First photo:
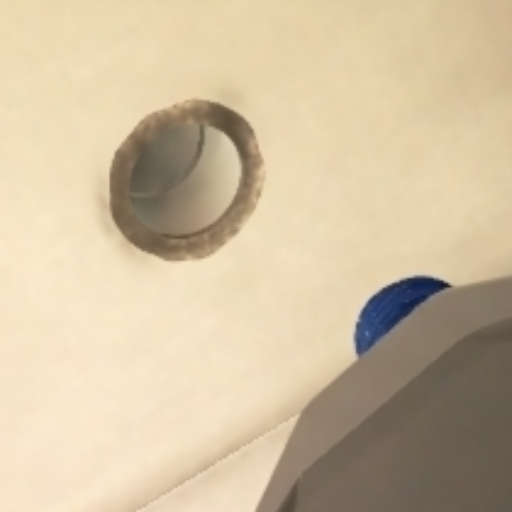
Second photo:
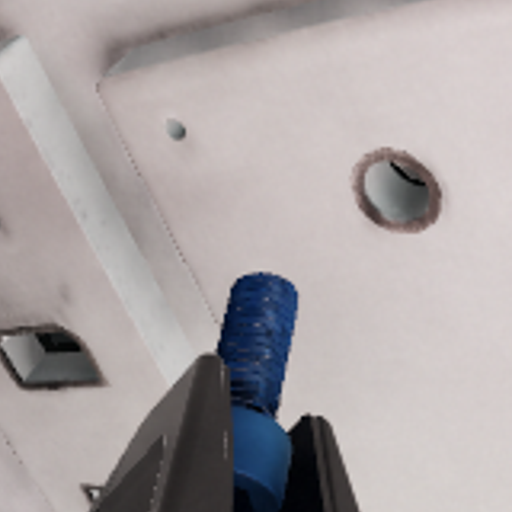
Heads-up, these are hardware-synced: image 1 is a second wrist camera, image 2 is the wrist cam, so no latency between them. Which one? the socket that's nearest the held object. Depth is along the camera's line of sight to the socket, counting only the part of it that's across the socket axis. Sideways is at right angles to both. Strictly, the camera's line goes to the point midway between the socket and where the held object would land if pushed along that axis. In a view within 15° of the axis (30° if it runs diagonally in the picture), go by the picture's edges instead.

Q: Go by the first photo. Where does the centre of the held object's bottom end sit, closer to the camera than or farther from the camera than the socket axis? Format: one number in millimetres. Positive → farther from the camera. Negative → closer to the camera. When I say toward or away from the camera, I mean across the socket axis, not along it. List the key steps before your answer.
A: The first photo: leading end at (414, 332), socket at (187, 182)
The second photo: leading end at (265, 294), socket at (396, 192)
Let g be the gap along the axis, d the offset away from the first photo's camera, and s the offset to the right in the first photo
s ≈ 3.8 mm
In the first photo it looks 17.1 mm out along the axis: 0.5 g + 0.87 d - 0.03 s = 17.1
In the second photo it looks 18.2 mm out along the axis: 0.64 g - 0.3 d + 0.71 s = 18.2
Solving: g = 26.4 mm, d = 4.6 mm
Answer: 4.6
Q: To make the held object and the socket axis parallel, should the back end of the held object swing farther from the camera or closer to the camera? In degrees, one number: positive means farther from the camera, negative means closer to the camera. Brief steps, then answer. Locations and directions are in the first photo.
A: If it were straight, the held object would be seen about 39° from end-on
It's seen about 22° from end-on
Its back end leans 39 - 22 = 17° closer to the camera, so its leading end points farther from the camera
Answer: 17
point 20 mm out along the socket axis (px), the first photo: (291, 291)
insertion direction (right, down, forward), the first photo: [-0.39, -0.41, 0.82]
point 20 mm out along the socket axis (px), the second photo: (334, 282)
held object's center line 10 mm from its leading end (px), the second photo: (250, 363)
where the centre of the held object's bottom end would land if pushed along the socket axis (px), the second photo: (353, 175)
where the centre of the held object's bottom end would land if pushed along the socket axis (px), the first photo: (259, 183)
